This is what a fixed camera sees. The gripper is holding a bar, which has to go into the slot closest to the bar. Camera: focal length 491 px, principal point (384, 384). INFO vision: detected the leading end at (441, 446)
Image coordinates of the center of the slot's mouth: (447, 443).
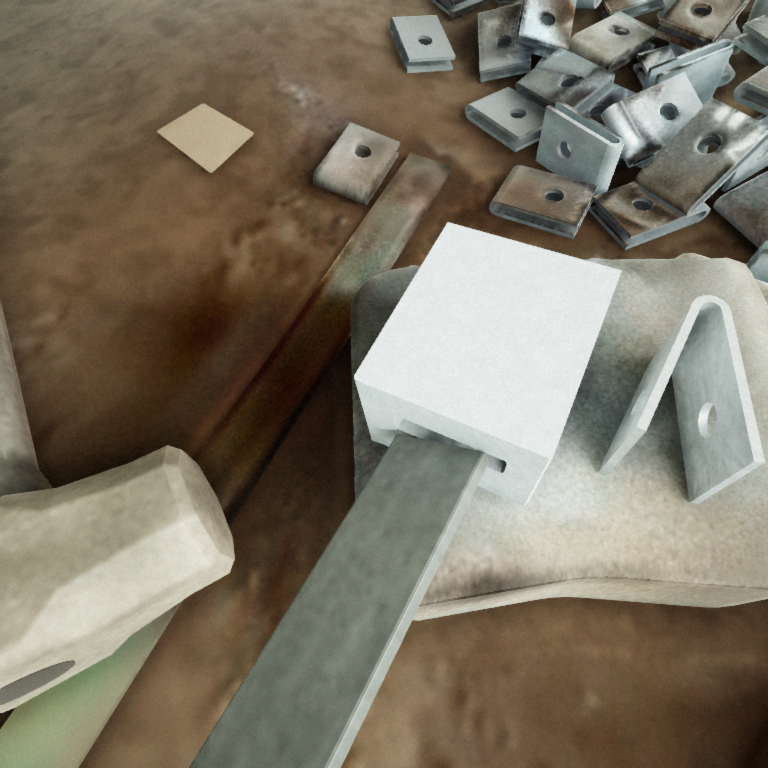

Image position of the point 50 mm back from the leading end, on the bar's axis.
(324, 655)
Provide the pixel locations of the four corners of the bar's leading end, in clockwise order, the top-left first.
(396, 432), (485, 451), (490, 461), (402, 441)
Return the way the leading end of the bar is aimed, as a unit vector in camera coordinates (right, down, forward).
[0.49, -0.72, 0.49]
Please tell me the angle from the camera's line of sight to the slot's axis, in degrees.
68.7 degrees
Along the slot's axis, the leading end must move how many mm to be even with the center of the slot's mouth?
1 mm
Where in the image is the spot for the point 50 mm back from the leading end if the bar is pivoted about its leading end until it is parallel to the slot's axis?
(336, 662)
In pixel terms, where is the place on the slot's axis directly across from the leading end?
(446, 446)
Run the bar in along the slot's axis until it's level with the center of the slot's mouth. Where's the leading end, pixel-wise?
(442, 443)
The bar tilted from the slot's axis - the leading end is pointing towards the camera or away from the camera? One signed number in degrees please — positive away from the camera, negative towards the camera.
6.1
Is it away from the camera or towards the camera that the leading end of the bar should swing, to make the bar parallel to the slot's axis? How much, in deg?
towards, 6.1 degrees
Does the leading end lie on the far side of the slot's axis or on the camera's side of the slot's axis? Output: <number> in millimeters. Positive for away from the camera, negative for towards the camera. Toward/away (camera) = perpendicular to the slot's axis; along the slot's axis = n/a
1
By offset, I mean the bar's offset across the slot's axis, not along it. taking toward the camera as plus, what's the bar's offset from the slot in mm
-1 mm
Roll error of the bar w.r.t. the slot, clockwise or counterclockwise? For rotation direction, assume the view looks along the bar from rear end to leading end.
counterclockwise
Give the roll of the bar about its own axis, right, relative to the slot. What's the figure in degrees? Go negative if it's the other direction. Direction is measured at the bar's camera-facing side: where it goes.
-24.4
